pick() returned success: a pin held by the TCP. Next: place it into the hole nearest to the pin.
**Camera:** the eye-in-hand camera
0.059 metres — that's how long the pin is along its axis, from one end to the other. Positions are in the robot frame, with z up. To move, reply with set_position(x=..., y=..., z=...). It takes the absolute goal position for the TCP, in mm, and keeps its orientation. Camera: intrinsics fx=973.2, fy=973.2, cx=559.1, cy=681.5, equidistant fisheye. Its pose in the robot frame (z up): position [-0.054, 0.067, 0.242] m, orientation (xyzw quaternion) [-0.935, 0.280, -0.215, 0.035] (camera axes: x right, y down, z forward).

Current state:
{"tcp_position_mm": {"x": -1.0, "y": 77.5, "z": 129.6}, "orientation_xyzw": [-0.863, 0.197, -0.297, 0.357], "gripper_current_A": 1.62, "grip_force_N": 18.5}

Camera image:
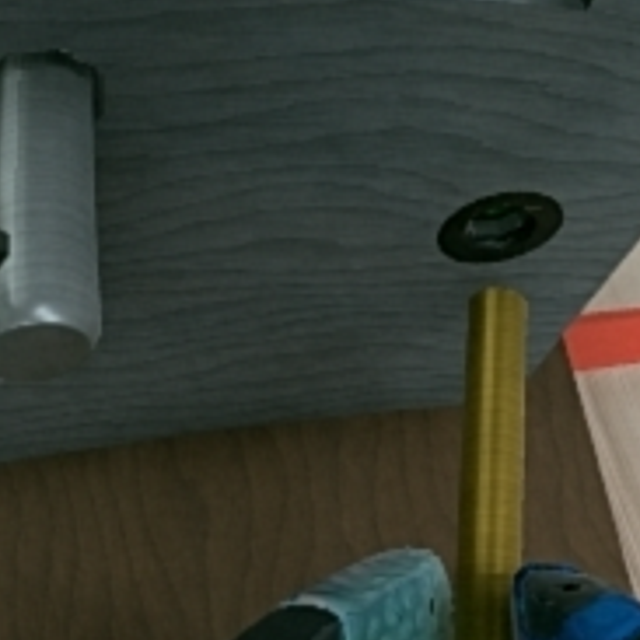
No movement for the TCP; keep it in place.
set_position(x=-1.0, y=77.5, z=129.6)
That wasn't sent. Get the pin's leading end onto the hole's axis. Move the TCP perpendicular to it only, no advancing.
set_position(x=-0.3, y=77.2, z=134.3)
